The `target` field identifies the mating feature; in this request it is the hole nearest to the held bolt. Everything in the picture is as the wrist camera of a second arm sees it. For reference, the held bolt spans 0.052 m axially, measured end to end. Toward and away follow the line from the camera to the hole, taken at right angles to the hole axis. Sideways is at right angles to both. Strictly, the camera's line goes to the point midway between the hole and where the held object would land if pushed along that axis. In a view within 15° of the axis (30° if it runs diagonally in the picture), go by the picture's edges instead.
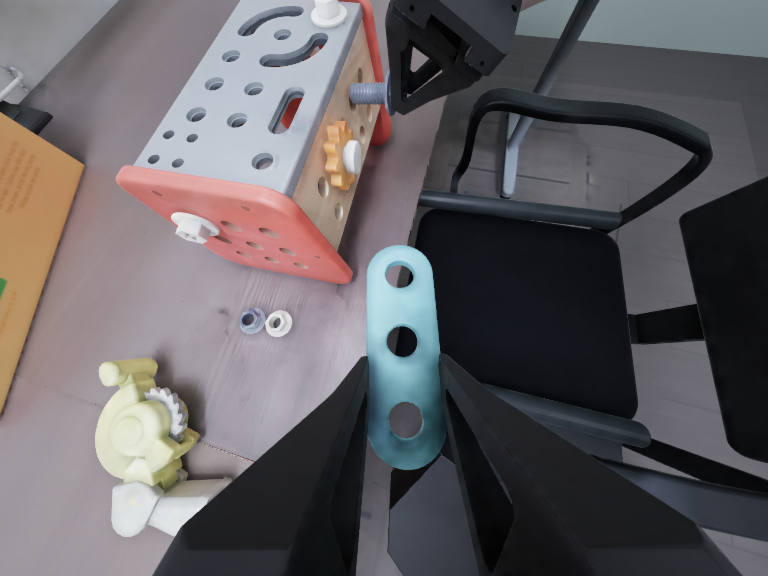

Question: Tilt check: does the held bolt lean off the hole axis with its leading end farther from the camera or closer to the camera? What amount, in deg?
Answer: farther, 4°
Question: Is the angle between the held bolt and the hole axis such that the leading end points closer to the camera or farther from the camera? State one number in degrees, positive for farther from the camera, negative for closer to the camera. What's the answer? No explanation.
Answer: 4
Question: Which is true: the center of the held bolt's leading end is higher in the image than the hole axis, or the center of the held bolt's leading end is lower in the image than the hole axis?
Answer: higher
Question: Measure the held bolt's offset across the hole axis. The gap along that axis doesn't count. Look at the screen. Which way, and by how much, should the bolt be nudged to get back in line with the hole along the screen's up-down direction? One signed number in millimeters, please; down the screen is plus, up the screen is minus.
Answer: +7 mm
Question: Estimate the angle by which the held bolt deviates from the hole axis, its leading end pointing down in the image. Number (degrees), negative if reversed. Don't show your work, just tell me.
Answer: -3
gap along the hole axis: 3 mm
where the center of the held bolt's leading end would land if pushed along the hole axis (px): (349, 93)
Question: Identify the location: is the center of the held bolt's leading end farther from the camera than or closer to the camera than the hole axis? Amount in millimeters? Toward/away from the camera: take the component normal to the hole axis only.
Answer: Can't tell exactly from this view: somewhere between 10 mm closer and 1 mm farther. A closer look or another angle would help.
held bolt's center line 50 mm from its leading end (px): (402, 92)
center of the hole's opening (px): (352, 103)
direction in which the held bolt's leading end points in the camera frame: [-0.94, -0.21, 0.28]
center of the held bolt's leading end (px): (352, 93)
